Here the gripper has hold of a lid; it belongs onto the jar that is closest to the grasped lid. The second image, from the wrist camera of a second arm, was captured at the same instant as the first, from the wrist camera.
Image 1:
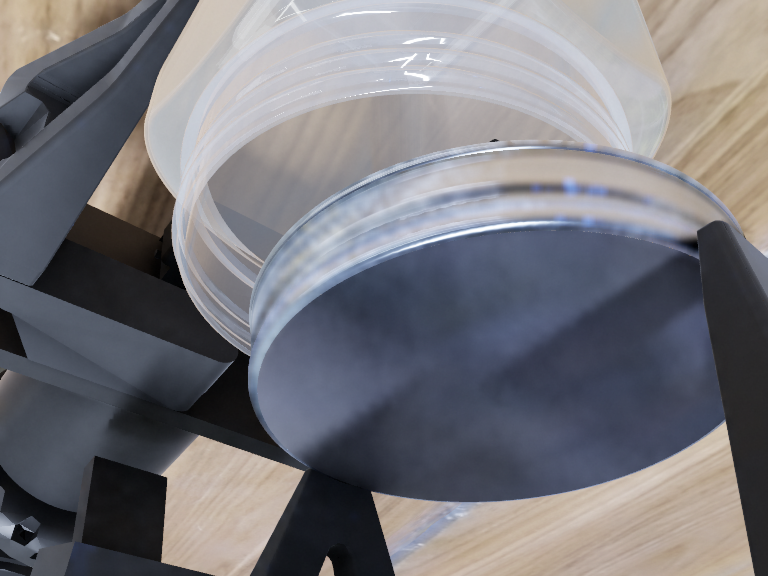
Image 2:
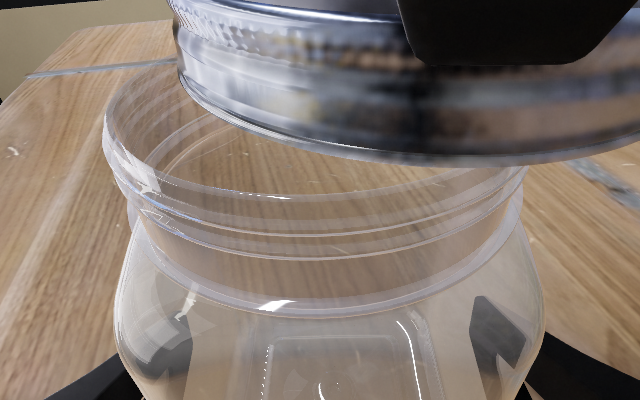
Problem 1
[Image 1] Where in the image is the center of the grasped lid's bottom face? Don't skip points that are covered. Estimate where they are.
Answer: (495, 323)
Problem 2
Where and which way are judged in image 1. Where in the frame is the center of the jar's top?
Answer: (408, 275)
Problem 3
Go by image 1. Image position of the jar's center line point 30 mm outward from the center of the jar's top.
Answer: (413, 429)
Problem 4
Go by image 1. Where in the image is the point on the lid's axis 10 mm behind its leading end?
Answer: (501, 371)
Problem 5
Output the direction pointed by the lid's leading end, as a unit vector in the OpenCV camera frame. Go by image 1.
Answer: [-0.03, -0.78, 0.63]
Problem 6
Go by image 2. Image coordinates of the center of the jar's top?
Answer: (317, 76)
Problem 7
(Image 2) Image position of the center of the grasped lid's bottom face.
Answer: (408, 48)
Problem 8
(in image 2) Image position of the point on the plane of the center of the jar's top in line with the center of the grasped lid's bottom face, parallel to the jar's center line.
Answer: (406, 66)
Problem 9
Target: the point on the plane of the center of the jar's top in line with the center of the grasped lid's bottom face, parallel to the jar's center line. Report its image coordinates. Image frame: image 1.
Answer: (493, 307)
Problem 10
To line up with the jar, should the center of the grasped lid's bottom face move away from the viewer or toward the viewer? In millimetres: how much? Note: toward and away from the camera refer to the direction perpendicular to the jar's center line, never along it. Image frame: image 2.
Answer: 5 mm toward
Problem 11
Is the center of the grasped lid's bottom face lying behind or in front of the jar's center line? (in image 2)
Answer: behind
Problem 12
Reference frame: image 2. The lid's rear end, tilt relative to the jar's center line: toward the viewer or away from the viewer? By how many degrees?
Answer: 0°
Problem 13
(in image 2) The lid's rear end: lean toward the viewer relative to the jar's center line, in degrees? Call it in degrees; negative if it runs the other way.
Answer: 0
